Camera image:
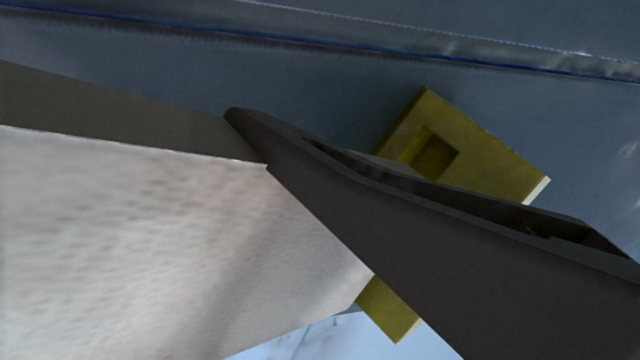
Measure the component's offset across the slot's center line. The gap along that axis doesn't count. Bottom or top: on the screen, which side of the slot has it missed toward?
bottom
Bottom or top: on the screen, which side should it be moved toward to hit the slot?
top
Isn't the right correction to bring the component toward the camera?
Yes
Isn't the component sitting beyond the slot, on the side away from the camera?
Yes
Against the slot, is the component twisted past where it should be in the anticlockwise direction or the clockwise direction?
anticlockwise
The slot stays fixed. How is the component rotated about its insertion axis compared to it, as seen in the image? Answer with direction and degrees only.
counterclockwise 2 degrees
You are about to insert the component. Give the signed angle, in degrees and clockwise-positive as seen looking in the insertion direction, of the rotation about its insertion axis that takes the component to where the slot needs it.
+2°
